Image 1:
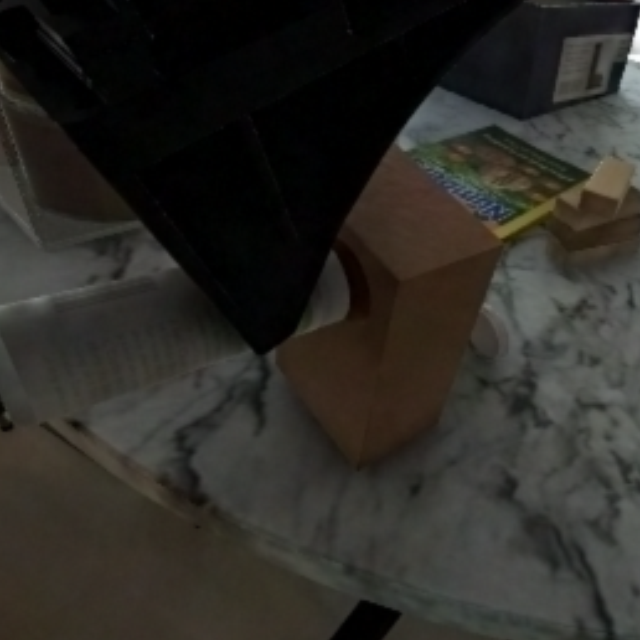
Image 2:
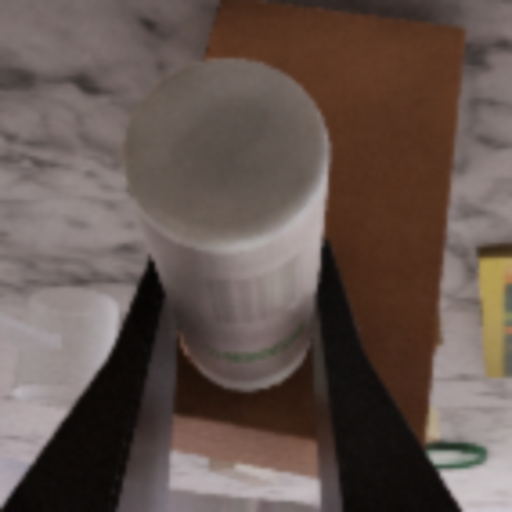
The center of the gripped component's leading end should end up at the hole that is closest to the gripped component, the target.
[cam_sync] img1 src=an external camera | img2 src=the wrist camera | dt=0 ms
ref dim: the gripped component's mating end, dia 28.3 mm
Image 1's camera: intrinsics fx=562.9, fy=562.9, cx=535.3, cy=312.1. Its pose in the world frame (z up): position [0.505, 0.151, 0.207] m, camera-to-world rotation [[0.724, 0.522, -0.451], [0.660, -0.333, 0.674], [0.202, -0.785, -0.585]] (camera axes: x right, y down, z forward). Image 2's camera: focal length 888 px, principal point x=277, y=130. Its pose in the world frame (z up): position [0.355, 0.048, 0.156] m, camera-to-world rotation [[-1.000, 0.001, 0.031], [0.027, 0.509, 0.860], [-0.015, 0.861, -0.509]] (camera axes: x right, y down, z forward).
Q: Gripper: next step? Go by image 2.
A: Shift the gripped component 2.8 mm to the far side. Then guide it straight in.
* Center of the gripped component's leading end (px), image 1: x=325, y=279
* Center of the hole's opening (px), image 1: x=343, y=281
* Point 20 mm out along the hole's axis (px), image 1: x=286, y=300
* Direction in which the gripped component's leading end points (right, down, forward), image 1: [0.67, -0.30, 0.68]
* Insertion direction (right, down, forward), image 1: [0.66, -0.33, 0.67]
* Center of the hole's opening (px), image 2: x=247, y=321
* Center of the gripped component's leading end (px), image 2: x=248, y=324
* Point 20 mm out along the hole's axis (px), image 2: x=242, y=288
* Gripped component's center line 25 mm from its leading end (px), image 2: x=243, y=284
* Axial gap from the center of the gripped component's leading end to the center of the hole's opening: 6.2 mm
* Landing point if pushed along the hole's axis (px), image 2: x=249, y=333
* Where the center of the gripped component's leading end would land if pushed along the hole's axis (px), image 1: x=342, y=273
